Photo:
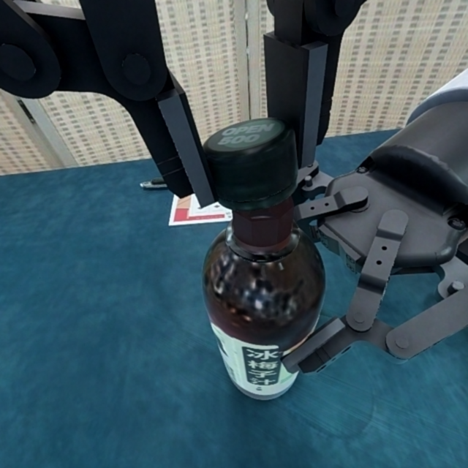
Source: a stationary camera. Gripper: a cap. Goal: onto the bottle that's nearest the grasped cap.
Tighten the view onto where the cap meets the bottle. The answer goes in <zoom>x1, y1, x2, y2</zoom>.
<zoom>160, 100, 320, 260</zoom>
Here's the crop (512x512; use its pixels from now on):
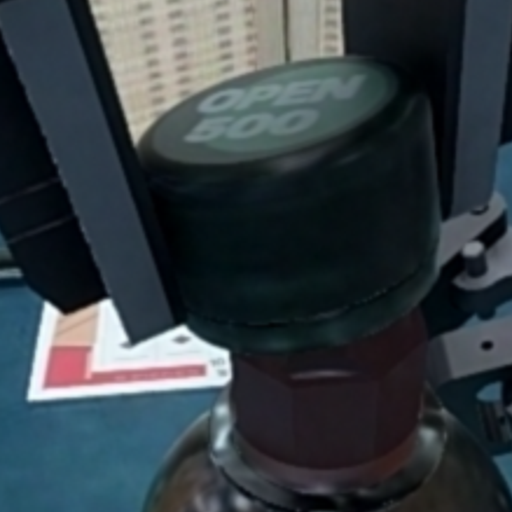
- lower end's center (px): [305, 276]

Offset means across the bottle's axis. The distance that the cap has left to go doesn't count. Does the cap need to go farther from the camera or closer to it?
Farther from the camera, by 1.0 mm.
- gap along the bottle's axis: 7.0 mm
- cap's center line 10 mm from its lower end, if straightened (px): [303, 196]

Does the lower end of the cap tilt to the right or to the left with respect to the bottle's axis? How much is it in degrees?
right, 9 degrees
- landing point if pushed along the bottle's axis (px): [307, 324]

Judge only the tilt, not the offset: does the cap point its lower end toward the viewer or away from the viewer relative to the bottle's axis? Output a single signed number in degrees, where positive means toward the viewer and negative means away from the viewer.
6

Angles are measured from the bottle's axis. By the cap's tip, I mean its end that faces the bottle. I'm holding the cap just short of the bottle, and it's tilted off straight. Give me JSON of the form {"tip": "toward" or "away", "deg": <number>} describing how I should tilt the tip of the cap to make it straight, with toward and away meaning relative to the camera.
{"tip": "away", "deg": 6}
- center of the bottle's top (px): [323, 318]
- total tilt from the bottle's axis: 11 degrees
